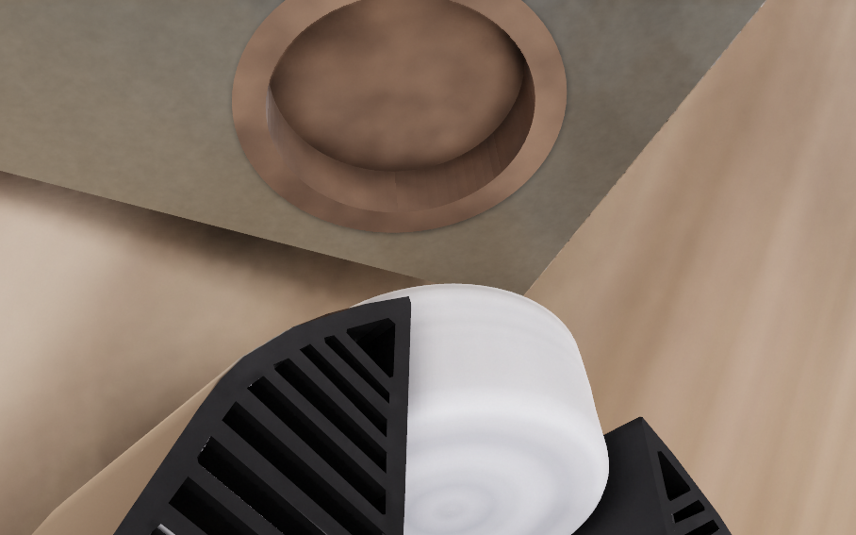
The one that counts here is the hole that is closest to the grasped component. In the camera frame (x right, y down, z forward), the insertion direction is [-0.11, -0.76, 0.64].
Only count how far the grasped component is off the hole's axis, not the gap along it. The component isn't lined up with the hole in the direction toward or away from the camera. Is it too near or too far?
Too far
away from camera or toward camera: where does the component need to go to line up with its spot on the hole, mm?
toward camera, 7.9 mm
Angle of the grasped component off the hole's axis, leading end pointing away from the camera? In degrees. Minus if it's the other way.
5
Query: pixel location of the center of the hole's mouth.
[402, 115]
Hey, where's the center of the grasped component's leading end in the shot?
[430, 395]
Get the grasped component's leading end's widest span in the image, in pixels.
311 px
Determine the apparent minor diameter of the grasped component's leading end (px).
197 px
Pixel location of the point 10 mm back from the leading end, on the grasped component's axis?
[445, 477]
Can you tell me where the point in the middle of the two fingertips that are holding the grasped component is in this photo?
[438, 419]
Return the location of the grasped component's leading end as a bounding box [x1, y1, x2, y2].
[273, 282, 580, 485]
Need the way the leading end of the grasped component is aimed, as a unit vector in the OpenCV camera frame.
[-0.16, -0.70, 0.70]
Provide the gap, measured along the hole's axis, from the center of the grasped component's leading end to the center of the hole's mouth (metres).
0.0349 m
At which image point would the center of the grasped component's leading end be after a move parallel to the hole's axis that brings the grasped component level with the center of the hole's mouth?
[406, 165]
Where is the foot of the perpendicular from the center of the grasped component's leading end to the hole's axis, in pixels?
[427, 348]
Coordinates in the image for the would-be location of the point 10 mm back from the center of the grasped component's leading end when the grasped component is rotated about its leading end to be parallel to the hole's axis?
[439, 483]
